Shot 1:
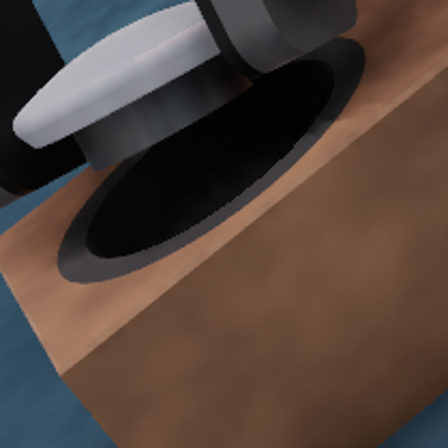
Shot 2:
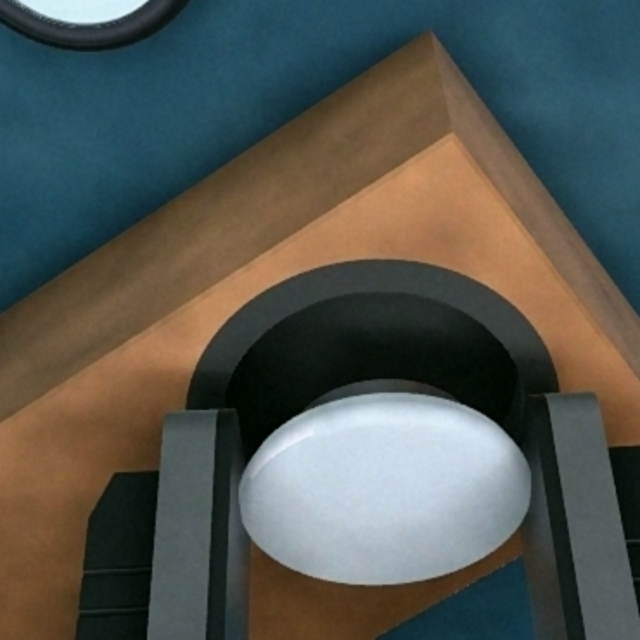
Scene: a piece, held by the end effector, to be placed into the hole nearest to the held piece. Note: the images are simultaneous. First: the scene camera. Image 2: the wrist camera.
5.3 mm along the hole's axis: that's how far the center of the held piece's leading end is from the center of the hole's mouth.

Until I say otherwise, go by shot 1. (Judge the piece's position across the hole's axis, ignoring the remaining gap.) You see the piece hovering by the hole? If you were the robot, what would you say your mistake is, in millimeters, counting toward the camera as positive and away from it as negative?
+1.1 mm
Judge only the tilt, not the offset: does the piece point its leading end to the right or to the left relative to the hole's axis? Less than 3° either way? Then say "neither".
Left
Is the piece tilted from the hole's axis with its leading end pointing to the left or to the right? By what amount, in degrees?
Left, 8°
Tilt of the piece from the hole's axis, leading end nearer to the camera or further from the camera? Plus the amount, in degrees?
Nearer, 13°
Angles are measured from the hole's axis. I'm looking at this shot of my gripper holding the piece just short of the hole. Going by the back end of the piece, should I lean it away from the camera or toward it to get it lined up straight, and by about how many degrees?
Toward the camera, 13°
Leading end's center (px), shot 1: [173, 127]
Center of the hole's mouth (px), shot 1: [209, 155]
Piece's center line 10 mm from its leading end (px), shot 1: [127, 45]
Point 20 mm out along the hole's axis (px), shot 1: [99, 10]
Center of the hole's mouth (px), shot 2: [375, 420]
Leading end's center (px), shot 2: [382, 438]
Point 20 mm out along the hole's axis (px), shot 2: [385, 544]
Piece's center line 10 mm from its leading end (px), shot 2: [387, 518]
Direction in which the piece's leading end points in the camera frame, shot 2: [-0.09, -0.72, 0.69]
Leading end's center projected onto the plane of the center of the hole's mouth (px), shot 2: [380, 408]
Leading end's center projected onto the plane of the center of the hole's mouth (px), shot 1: [201, 165]
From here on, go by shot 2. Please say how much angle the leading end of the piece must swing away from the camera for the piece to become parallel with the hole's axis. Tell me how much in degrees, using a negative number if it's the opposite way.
15
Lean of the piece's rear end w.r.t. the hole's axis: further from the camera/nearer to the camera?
Further
